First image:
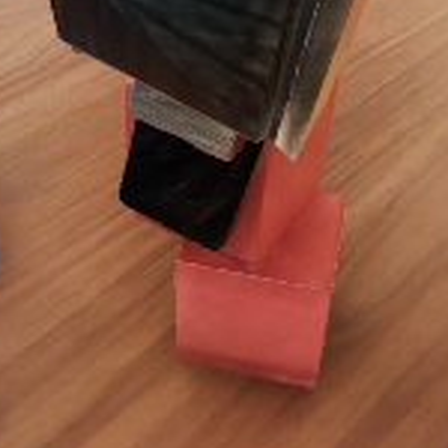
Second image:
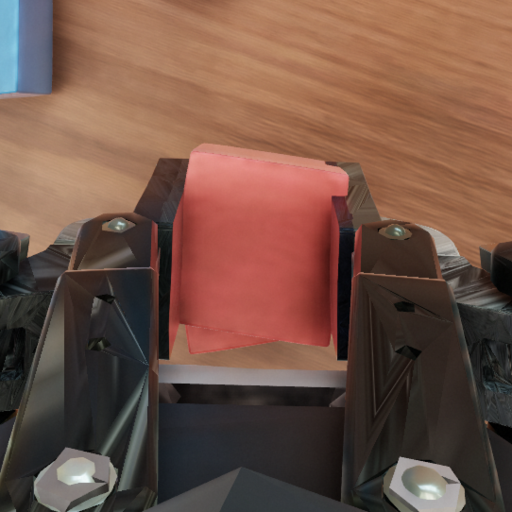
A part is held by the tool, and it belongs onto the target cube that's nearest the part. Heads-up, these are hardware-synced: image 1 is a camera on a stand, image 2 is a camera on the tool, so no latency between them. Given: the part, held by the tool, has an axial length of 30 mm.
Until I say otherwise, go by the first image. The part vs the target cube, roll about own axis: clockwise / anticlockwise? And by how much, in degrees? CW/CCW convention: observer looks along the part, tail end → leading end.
17.5 degrees clockwise
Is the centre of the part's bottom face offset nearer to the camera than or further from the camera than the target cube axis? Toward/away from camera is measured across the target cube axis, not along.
Further
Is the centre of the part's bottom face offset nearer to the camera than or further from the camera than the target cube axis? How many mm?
5.3 mm further
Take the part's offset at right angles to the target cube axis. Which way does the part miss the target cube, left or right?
left
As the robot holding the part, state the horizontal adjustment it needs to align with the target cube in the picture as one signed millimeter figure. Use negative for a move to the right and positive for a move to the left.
-8.3 mm
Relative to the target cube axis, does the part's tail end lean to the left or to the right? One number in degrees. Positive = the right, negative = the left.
1.8
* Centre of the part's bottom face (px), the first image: [226, 202]
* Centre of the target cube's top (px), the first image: [265, 225]
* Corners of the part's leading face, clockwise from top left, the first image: [126, 214], [203, 144], [320, 191], [254, 273]
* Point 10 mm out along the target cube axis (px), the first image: [270, 185]
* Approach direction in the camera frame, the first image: [-0.02, 0.77, 0.64]
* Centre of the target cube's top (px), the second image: [246, 268]
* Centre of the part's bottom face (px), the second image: [258, 221]
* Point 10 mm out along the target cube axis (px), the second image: [244, 278]
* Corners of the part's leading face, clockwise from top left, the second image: [202, 141], [334, 162], [317, 304], [180, 282]
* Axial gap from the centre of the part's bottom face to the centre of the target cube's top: 0.7 mm
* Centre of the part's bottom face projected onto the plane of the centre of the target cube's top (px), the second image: [258, 220]
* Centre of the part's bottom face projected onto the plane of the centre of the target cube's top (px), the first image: [225, 204]
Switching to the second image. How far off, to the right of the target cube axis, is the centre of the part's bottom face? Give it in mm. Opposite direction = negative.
2.6
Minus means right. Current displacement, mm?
-2.6 mm
